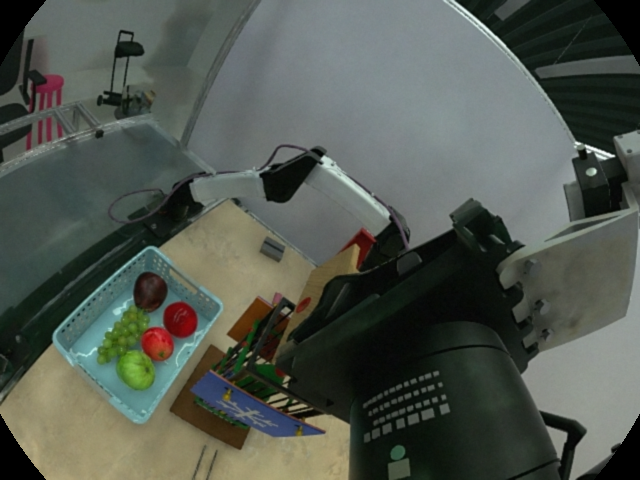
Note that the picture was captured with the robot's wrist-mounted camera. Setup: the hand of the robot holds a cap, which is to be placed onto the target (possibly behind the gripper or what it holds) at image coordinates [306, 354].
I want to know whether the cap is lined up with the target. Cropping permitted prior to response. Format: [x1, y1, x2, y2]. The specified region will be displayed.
[180, 210, 430, 460]
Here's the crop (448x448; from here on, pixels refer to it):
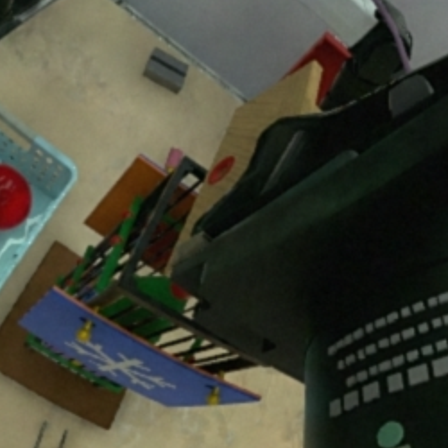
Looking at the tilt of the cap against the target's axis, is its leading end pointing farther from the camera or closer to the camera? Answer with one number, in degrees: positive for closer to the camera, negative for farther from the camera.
+7
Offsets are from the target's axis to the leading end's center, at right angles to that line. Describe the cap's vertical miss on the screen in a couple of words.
Too far down
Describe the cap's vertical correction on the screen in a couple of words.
Move it up
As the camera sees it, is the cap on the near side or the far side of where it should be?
the far side
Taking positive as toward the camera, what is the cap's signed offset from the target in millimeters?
-5.4 mm
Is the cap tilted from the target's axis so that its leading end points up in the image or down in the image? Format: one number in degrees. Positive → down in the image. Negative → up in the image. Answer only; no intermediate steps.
-9
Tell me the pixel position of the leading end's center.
(279, 242)
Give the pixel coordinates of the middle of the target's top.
(226, 258)
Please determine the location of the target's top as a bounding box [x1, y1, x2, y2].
[116, 153, 306, 367]
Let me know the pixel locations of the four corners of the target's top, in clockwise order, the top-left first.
(185, 153), (306, 233), (275, 367), (116, 285)
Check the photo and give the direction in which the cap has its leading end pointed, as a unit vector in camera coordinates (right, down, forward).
[-0.71, 0.50, 0.50]
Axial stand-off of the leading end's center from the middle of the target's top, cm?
3.77 cm
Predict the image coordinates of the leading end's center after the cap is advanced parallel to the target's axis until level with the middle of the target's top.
(239, 264)
